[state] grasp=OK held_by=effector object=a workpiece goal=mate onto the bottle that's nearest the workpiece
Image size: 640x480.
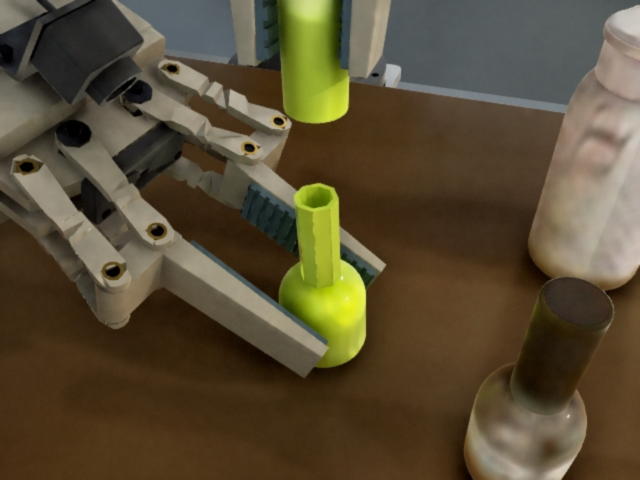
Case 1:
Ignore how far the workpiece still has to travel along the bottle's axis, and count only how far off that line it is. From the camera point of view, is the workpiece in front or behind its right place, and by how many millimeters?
Behind, 4 mm

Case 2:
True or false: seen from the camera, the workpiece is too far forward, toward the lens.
False

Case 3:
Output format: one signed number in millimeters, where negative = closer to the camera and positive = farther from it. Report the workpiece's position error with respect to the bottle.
4

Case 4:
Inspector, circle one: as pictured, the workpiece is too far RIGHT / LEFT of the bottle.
Right

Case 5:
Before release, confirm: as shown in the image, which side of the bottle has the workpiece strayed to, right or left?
Right

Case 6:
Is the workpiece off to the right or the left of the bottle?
It's off to the right.

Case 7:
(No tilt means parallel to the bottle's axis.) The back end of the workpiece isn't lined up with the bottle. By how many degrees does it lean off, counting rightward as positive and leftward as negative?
+2°

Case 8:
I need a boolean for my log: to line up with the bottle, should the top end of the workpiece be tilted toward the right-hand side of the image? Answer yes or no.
no

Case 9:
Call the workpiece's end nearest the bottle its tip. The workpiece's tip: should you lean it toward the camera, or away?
away

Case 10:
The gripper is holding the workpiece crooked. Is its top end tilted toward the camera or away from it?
away

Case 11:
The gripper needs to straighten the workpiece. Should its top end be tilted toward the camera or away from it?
toward
